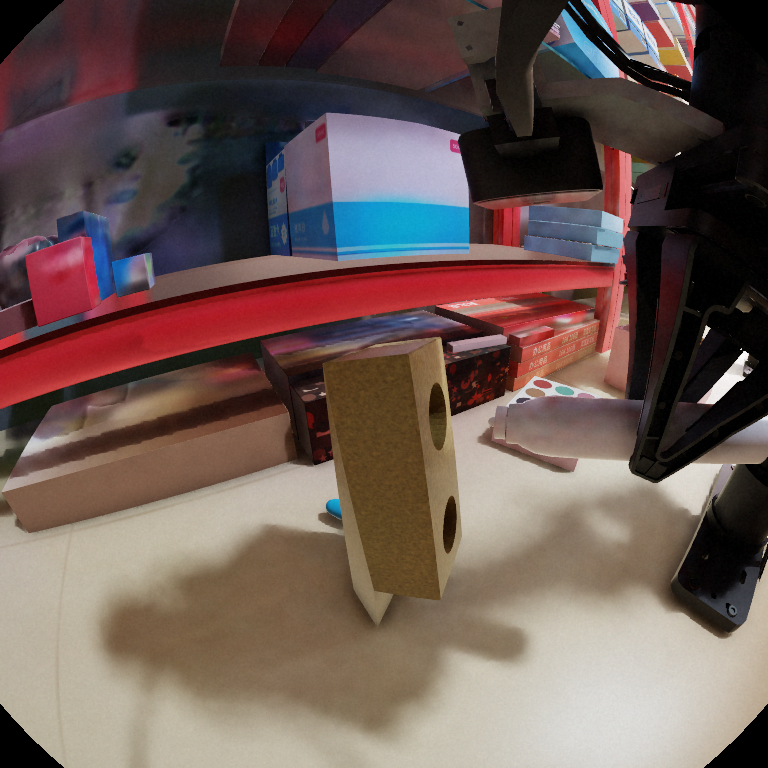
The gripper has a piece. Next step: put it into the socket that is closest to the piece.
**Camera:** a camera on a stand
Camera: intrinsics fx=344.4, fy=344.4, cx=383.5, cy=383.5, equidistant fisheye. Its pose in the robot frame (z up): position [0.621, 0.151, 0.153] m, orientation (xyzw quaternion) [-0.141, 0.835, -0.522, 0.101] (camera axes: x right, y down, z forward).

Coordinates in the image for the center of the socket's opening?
[438, 416]
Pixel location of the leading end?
[488, 421]
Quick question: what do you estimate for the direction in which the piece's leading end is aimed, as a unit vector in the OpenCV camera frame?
[-0.90, -0.05, 0.43]
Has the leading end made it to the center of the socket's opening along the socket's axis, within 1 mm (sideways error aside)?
no
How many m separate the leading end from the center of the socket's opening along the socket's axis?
0.0198 m
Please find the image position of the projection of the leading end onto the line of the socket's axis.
[487, 414]
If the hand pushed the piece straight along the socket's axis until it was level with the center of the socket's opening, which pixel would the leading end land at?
[439, 423]
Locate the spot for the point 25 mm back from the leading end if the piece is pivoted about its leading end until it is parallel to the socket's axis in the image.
[551, 417]
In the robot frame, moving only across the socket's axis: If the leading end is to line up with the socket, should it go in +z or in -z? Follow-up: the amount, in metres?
0.0029 m +z
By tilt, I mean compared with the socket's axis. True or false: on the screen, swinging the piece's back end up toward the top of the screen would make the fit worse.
False
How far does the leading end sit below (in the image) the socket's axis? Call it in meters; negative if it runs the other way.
0.0029
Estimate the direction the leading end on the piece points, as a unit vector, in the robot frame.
[0.99, -0.08, -0.12]
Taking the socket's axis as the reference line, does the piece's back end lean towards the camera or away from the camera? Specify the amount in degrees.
1° towards
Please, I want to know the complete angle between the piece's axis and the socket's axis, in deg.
7
